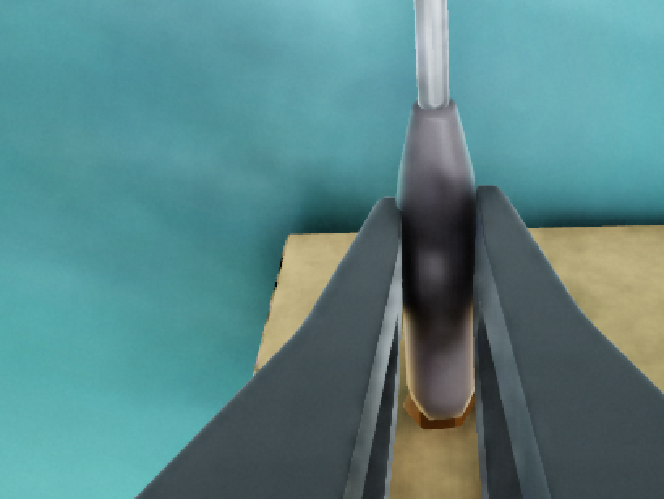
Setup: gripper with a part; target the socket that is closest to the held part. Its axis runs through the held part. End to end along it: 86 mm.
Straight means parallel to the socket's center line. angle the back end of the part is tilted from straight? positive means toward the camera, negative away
+5°
